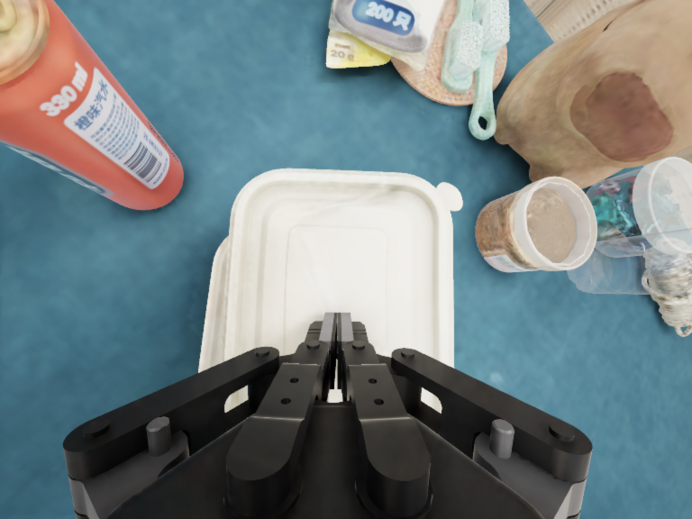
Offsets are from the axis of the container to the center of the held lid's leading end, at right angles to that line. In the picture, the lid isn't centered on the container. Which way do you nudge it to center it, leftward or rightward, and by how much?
Leftward, 15.0 mm
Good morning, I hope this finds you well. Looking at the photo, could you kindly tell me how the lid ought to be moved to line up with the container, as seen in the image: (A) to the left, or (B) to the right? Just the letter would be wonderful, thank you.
A
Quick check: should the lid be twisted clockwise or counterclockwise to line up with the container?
clockwise
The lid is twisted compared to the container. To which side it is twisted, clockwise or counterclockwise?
Counterclockwise
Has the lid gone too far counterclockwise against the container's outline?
Yes
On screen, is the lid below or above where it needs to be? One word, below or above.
above
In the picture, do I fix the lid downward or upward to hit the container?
Fix it downward in the picture.
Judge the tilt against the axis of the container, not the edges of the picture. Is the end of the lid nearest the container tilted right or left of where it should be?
right
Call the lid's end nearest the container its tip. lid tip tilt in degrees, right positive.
14
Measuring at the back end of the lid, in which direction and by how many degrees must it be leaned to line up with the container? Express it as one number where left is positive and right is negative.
-14°
